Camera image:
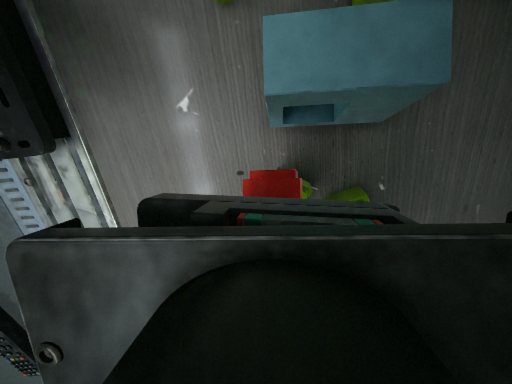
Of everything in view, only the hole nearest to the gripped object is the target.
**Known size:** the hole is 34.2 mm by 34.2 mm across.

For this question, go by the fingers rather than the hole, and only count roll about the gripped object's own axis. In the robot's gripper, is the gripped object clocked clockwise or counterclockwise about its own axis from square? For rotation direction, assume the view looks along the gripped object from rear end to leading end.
Counterclockwise

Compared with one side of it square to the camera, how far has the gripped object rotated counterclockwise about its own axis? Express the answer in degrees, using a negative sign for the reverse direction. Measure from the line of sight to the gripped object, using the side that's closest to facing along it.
+9

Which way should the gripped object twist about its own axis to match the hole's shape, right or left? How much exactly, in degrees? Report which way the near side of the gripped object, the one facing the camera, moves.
Right, 8 degrees

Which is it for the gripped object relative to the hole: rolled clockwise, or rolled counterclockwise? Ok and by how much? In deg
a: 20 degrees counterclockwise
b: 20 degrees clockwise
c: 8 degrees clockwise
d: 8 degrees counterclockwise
d
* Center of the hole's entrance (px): (311, 115)
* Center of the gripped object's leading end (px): (274, 170)
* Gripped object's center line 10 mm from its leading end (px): (275, 186)
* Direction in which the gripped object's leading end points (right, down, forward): [-0.03, -1.00, -0.05]
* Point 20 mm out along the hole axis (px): (311, 148)
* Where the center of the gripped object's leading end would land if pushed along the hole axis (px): (273, 116)
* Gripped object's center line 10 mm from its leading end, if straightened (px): (274, 186)
